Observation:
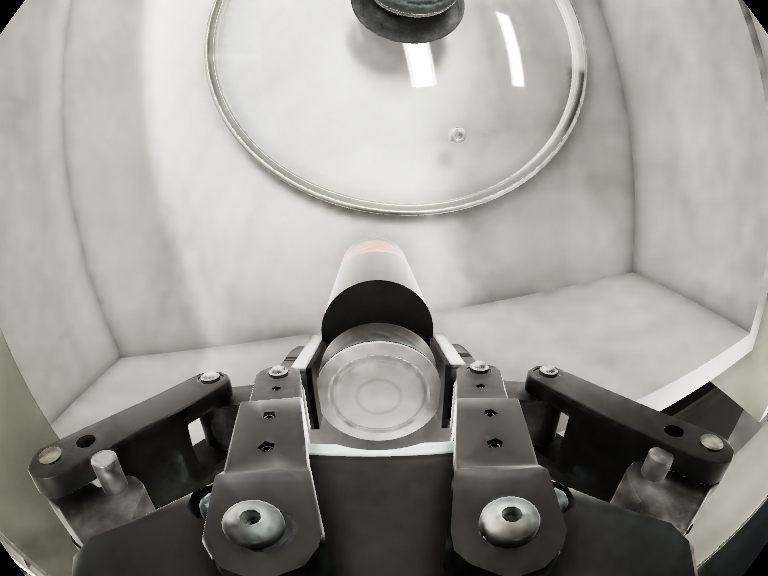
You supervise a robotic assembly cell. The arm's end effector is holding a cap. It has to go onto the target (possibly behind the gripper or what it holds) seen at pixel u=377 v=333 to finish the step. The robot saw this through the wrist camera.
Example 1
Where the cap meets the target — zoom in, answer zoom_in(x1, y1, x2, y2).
zoom_in(240, 230, 520, 510)
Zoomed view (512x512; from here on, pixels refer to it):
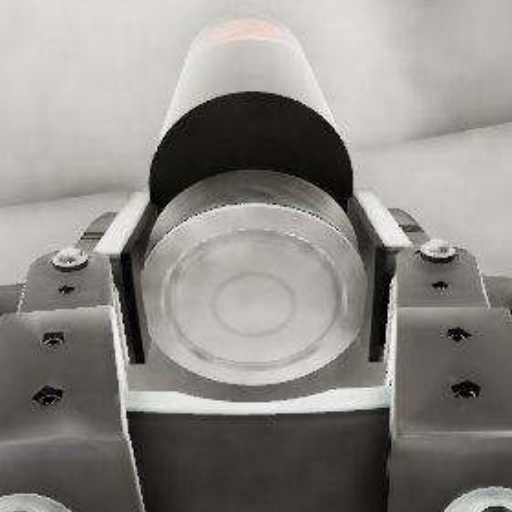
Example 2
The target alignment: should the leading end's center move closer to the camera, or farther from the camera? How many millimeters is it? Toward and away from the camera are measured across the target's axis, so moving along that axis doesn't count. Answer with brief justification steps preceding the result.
Leading end at (252, 264), target at (251, 190)
Gap along the axis ≈ 8.5 mm
Pushed straight on, it lands at (251, 240)
Its miss has a component of 50.4 px farther from the camera
Scale that way ≈ 4.36 px/mm
Offset = 50.4 / 4.36 = 11.6 mm
Answer: Closer, 11.6 mm
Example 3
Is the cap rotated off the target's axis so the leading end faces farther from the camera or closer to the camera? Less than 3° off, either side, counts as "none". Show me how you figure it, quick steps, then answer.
Leading end at (252, 264)
10 mm back along its center line: (253, 296)
If it were straight, that would be at (254, 296)
The difference has a component of 0.4 px farther from the camera
At about 4.44 px/mm, that's 0.4 / 4.44 = 0.1 mm
Its back end leans asin(0.1 / 10) = 1° that way, so its leading end points closer to the camera
Answer: none
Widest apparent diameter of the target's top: 206 px
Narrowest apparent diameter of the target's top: 182 px
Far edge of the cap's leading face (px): (257, 341)
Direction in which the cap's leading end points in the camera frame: [-0.03, -0.33, 0.94]
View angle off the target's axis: 27°
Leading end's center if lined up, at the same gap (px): (252, 211)
